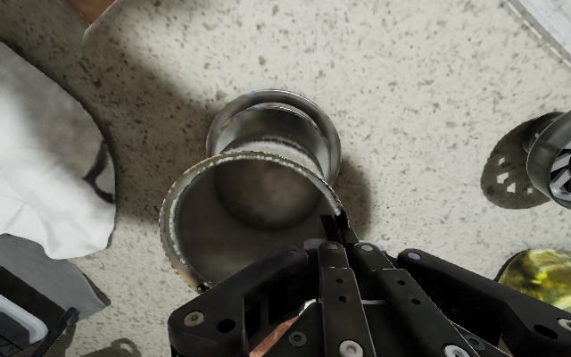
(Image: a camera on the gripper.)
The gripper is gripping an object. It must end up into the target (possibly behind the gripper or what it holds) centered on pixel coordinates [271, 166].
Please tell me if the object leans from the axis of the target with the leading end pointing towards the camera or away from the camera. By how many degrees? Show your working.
If it were straight, the object would be seen about 30° from end-on
It's seen about 24° from end-on
Its tail end leans 30 - 24 = 6° towards the camera, so its leading end points away from the camera
Final answer: Away, 6°
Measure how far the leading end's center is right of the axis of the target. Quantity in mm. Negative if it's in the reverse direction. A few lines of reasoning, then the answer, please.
Leading end at (268, 183), target at (271, 166)
Gap along the axis ≈ 33.4 mm
Pushed straight in, it lands at (272, 165)
Its miss has a component of 1.0 px right
Scale that way ≈ 1.08 px/mm
Offset = 1.0 / 1.08 = 0.9 mm
Final answer: 0.9
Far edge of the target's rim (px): (261, 212)
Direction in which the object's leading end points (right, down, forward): [0.04, -0.38, 0.92]
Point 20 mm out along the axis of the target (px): (268, 176)
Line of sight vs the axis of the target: 26°
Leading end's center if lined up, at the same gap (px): (267, 183)
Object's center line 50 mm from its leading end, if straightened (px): (260, 220)
